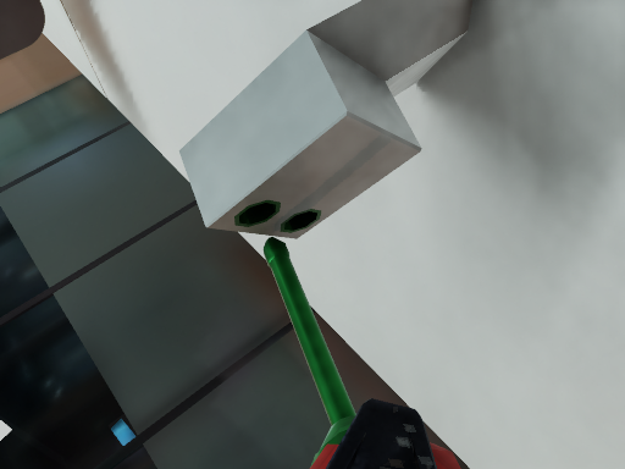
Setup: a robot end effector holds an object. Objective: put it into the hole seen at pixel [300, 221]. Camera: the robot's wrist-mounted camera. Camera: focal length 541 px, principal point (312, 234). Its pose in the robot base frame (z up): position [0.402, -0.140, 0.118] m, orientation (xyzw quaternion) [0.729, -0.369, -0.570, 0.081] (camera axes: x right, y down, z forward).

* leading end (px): (270, 239)
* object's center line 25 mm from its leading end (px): (299, 310)
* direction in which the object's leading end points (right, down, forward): [-0.32, -0.66, 0.68]
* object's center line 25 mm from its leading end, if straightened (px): (305, 325)
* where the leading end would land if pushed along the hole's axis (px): (268, 234)
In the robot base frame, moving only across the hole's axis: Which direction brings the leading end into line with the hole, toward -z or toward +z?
-z
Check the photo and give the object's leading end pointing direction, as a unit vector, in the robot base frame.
[-0.33, 0.88, -0.34]
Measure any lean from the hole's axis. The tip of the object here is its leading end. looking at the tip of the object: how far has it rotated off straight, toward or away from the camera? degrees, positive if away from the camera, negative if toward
+22°
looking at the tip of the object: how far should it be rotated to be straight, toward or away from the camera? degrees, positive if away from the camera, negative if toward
-22°
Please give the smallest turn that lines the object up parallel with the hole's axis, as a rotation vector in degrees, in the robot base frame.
[4, -7, -21]
